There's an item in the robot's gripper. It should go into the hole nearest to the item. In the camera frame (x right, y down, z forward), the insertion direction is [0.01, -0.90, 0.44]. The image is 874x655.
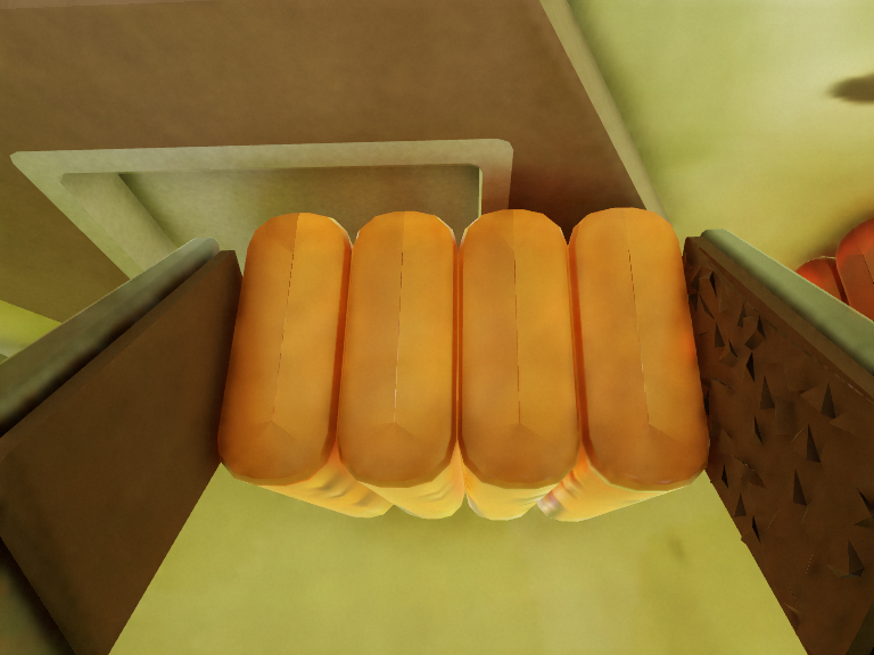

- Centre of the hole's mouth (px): (318, 288)
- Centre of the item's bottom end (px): (463, 301)
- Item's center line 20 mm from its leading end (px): (462, 398)
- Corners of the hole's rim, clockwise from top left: (51, 173), (482, 162), (477, 356), (227, 358)
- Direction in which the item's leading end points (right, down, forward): [0.02, -0.93, 0.37]
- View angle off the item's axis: 65.9 deg
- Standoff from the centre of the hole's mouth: 6 mm
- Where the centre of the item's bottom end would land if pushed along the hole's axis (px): (462, 276)
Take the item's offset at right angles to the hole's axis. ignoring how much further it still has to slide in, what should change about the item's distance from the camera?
make it farther
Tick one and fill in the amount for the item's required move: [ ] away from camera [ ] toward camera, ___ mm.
Away from camera, 9 mm
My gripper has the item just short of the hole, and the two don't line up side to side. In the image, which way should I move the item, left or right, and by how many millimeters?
Left, 30 mm
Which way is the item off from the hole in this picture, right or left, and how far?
Right, 30 mm
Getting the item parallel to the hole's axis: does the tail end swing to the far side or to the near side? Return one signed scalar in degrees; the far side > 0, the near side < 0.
-4.8
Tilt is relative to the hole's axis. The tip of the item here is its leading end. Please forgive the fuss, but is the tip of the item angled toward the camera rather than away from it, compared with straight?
Yes
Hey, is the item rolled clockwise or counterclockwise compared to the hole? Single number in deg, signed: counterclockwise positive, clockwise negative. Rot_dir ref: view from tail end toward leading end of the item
0.5
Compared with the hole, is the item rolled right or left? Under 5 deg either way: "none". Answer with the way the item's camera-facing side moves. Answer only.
none
